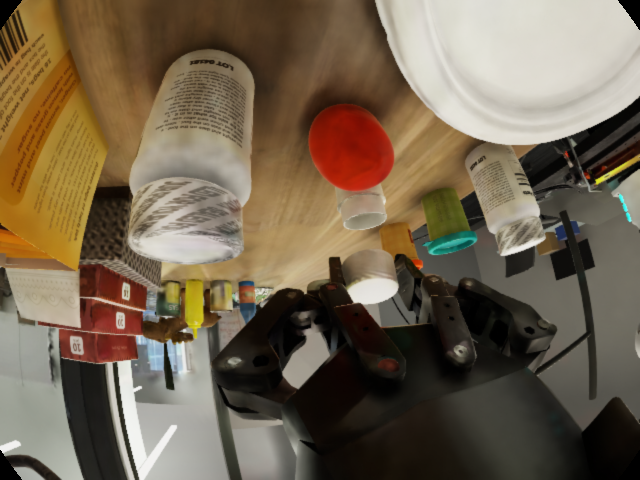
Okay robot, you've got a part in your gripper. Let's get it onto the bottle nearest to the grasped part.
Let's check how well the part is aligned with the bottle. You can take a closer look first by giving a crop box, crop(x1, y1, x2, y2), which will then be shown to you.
crop(300, 190, 430, 320)
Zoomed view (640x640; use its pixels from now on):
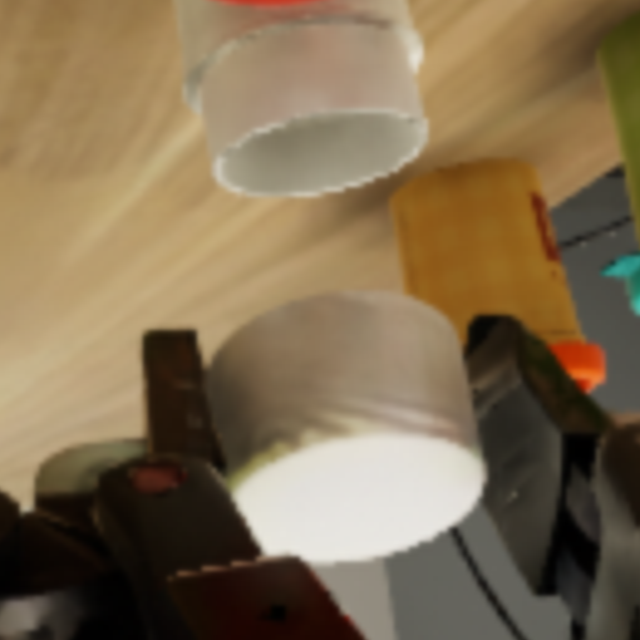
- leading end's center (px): x=333, y=369
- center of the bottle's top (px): x=320, y=157
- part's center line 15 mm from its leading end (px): x=350, y=471
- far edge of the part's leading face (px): x=345, y=435
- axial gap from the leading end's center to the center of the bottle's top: 29 mm
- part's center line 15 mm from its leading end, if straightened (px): x=352, y=485
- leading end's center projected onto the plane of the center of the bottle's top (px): x=297, y=161
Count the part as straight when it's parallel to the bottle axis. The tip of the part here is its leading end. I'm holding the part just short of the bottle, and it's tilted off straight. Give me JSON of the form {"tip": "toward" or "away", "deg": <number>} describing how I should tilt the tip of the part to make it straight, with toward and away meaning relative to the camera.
{"tip": "toward", "deg": 21}
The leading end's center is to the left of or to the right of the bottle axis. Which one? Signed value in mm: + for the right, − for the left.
-3
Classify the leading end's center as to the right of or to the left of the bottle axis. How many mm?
left, 3 mm
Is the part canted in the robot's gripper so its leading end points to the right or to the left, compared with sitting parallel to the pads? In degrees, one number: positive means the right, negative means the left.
-1
